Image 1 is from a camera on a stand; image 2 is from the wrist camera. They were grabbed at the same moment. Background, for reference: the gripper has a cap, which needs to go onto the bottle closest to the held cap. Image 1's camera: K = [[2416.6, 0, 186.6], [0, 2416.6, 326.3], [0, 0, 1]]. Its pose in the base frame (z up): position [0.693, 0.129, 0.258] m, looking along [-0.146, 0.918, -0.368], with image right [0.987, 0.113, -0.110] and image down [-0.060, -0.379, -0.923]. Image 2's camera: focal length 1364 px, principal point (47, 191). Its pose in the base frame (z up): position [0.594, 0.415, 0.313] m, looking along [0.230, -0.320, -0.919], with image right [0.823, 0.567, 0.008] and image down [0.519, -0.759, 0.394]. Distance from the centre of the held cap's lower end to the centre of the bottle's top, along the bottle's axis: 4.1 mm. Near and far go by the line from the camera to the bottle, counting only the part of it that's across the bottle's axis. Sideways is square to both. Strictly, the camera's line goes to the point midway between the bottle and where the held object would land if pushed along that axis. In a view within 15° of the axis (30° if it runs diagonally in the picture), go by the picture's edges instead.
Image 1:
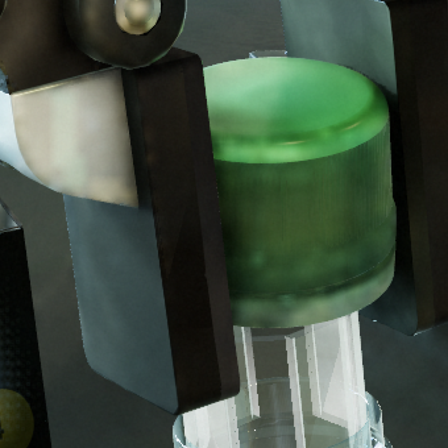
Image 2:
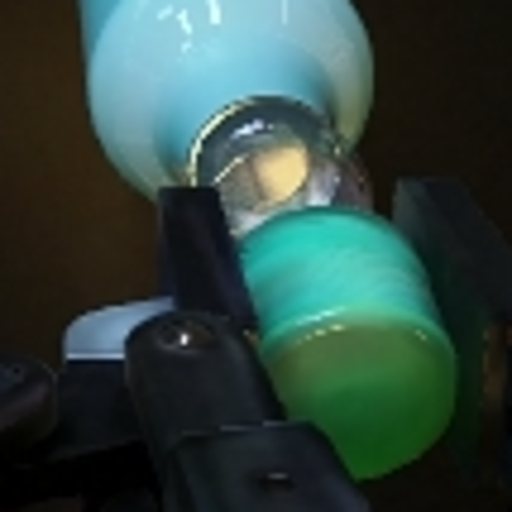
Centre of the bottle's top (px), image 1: (264, 307)
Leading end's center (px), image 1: (274, 273)
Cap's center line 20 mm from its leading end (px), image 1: (270, 101)
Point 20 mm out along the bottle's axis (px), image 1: (245, 131)
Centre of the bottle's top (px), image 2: (302, 266)
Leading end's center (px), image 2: (315, 293)
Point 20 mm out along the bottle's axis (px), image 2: (335, 348)
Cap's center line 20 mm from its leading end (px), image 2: (349, 400)
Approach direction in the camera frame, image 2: [-0.01, -0.39, 0.92]
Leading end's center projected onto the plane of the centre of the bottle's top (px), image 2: (308, 278)
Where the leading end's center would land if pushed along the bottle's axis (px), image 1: (278, 309)

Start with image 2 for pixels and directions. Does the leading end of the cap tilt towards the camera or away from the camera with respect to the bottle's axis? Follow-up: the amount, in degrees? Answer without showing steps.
Towards, 7.1 degrees

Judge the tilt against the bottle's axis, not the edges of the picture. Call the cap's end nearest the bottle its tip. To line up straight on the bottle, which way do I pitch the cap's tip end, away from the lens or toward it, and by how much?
Away from the lens, 7.1°

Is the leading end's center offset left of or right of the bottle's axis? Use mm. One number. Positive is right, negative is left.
0

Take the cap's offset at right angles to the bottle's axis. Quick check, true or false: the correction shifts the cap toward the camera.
True

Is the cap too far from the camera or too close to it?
Too far from the camera, by 2 mm.

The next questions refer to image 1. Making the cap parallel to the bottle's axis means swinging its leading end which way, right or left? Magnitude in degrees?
Right, 3.9 degrees
